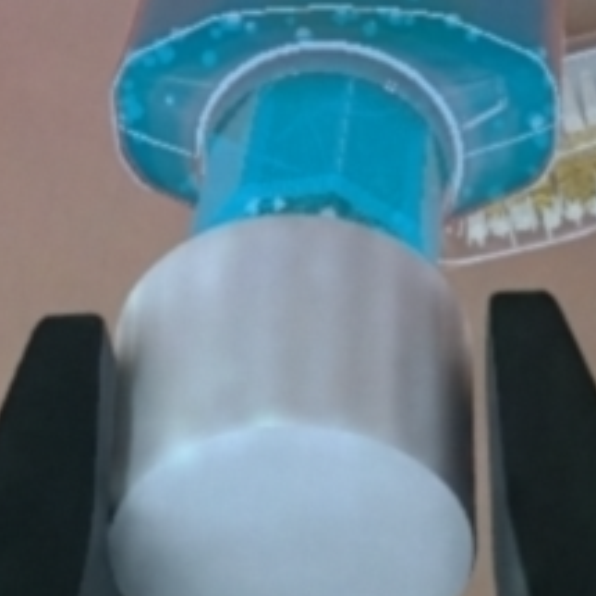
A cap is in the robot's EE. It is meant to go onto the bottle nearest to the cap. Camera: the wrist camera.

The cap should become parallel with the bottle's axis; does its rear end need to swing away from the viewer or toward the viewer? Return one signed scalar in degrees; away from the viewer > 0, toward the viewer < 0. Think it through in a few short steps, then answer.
Leading end at (294, 348)
10 mm back along its center line: (292, 458)
If it were straight, that would be at (279, 445)
The difference has a component of 12.4 px away from the viewer
At about 12.64 px/mm, that's 12.4 / 12.64 = 1.0 mm
Its rear end leans asin(1.0 / 10) = 6° that way, so its leading end points toward the viewer
Answer: -6

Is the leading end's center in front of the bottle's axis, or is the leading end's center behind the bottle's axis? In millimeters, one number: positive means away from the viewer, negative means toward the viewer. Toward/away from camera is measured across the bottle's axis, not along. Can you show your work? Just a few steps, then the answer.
Leading end at (294, 348), bottle at (311, 278)
Gap along the axis ≈ 14.7 mm
Pushed straight on, it lands at (313, 224)
Its miss has a component of 54.1 px toward the viewer
Scale that way ≈ 11.73 px/mm
Offset = 54.1 / 11.73 = 4.6 mm
Answer: -4.6

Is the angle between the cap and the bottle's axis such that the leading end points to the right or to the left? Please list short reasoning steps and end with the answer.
Leading end at (294, 348)
10 mm back along its center line: (292, 458)
If it were straight, that would be at (279, 445)
The difference has a component of 15.4 px to the right
At about 16.3 px/mm, that's 15.4 / 16.3 = 0.9 mm
Its rear end leans asin(0.9 / 10) = 5° that way, so its leading end points to the left
Answer: Left

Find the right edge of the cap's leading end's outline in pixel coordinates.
(470, 364)

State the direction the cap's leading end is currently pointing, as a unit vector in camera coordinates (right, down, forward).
[0.00, -0.67, 0.74]

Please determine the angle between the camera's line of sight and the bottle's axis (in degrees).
35
